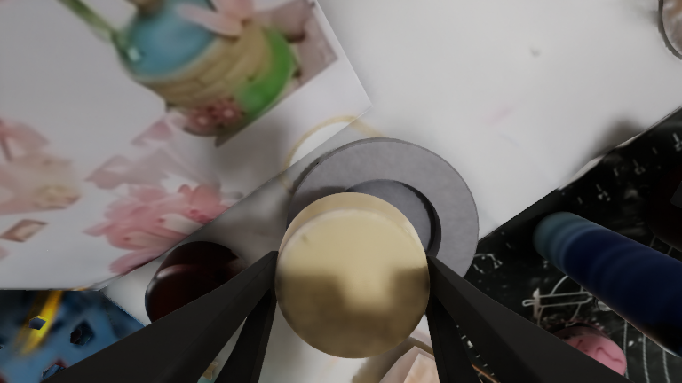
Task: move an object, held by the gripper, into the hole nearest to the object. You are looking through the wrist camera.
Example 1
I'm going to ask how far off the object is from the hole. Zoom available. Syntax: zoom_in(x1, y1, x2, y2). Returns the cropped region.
zoom_in(220, 73, 530, 383)
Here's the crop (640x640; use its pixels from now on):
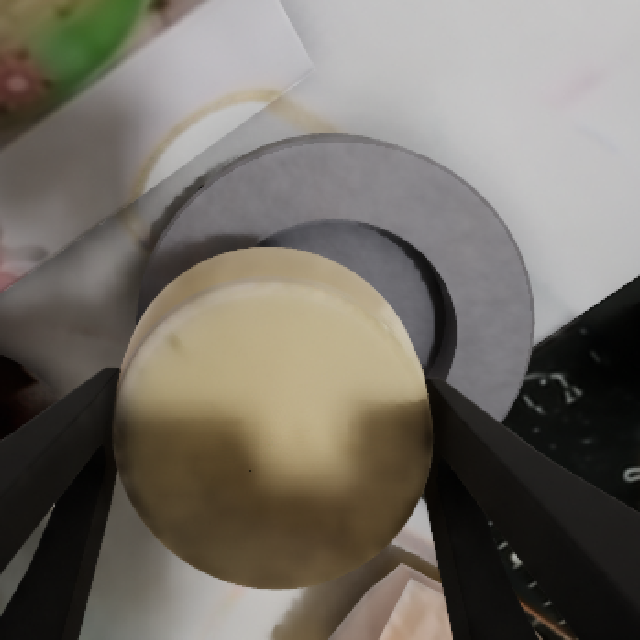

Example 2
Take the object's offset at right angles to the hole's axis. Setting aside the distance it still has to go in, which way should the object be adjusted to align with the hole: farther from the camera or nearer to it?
Farther

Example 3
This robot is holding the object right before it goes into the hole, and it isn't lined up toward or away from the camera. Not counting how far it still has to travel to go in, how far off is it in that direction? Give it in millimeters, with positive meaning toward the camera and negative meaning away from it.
+3.1 mm

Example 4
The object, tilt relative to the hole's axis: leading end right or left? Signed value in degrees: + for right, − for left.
-1

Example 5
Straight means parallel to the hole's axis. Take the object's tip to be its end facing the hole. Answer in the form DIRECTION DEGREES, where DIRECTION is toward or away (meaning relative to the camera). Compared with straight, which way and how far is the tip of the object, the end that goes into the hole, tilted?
away 10

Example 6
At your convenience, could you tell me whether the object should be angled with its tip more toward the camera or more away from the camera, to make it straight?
Toward
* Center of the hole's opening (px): [332, 338]
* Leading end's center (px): [270, 392]
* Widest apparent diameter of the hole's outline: 247 px
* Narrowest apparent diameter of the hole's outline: 225 px
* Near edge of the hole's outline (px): [319, 218]
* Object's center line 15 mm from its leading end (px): [269, 416]
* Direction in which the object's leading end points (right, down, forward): [0.04, -0.05, 1.00]
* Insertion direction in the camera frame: [0.04, -0.23, 0.97]
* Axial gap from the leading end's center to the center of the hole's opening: 34.2 mm
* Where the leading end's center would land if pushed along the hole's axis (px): [271, 334]
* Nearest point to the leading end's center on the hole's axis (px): [347, 398]
